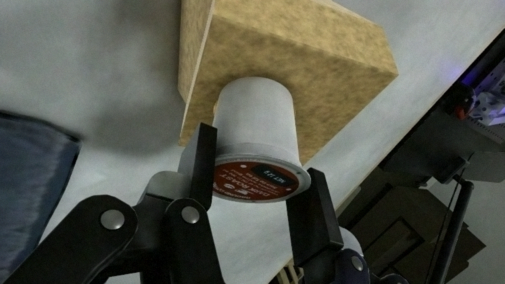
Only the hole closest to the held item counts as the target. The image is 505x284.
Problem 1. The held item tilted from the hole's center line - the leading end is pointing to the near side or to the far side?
near side

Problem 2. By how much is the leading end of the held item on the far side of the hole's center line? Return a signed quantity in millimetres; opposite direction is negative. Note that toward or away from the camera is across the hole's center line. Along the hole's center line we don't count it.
-13.1

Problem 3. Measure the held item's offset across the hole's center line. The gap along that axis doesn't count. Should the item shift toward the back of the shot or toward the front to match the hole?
Toward the back

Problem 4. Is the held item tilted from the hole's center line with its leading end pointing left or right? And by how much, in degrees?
right, 1 degree
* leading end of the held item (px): (255,101)
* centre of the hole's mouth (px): (254,115)
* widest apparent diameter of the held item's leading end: 74 px
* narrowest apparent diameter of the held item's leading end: 47 px
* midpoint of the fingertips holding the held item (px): (254,159)
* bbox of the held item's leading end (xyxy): [219, 75, 292, 122]
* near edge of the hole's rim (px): (255,86)
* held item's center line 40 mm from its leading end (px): (251,173)
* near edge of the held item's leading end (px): (256,75)
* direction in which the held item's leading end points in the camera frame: [0.05, -0.85, 0.52]
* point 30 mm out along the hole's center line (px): (253,163)
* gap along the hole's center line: 1.6 mm
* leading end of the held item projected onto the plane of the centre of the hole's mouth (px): (255,99)
